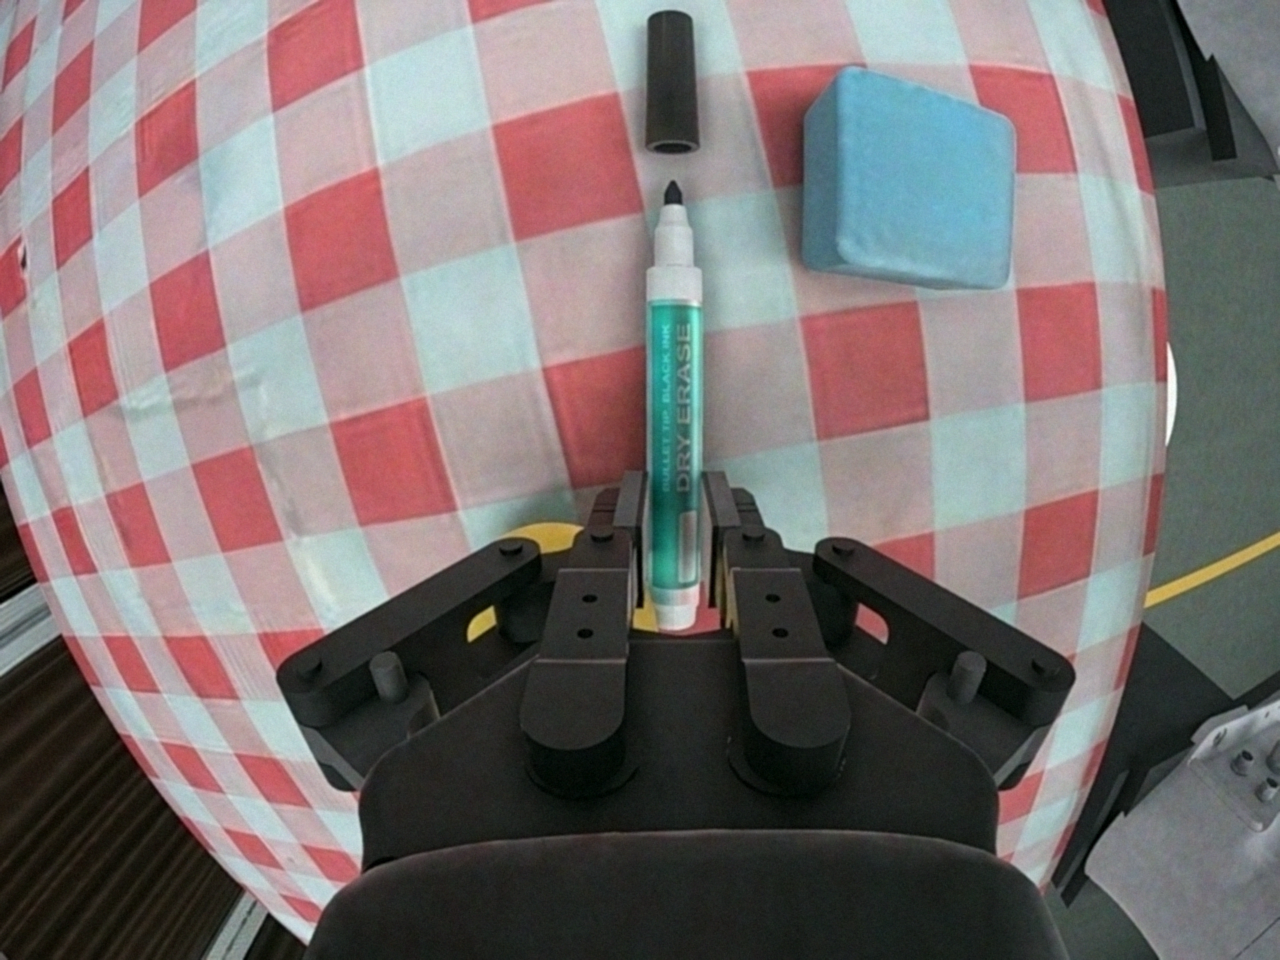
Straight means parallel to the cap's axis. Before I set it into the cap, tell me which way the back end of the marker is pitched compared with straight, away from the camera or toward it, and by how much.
Toward the camera by 7°
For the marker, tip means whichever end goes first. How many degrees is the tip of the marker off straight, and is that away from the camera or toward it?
7°, away from the camera
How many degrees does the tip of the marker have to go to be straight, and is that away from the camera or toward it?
7°, toward the camera
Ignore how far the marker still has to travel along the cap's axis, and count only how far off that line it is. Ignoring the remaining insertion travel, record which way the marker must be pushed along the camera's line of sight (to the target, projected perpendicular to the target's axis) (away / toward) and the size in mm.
Away, 5 mm
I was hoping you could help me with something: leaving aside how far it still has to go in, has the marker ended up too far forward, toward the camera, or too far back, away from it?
forward
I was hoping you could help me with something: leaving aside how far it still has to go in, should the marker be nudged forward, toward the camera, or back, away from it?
back
